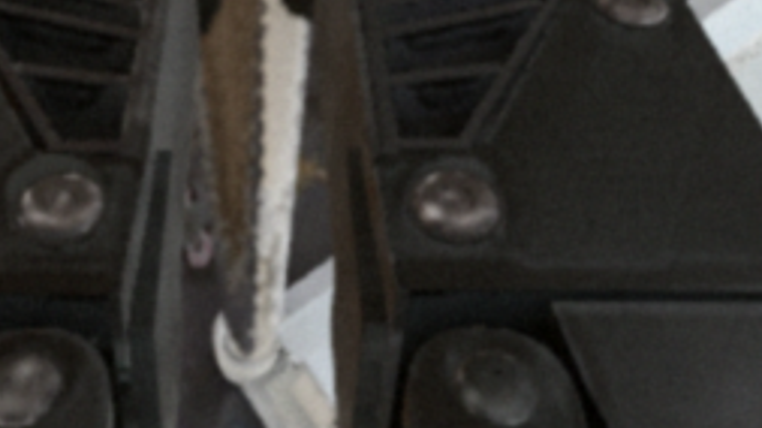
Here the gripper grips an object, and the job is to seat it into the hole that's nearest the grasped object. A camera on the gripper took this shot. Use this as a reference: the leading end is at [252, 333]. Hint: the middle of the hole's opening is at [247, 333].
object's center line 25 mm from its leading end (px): [252, 316]
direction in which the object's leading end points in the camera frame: [-0.01, 0.49, 0.87]
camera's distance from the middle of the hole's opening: 30.3 cm
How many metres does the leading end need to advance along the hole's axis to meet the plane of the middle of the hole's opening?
Unclear from nearly end-on: about 0.0000 to 0.0110 m. A look from the side would help.
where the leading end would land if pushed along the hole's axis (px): [252, 334]
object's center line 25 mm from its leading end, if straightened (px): [253, 321]
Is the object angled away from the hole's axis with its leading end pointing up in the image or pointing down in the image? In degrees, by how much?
3° down
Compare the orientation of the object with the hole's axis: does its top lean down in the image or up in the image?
up
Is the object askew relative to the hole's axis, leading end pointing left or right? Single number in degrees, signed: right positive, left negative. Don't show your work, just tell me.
0
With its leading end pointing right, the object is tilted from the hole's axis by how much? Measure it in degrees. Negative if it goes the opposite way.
0
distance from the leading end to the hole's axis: 0.0017 m
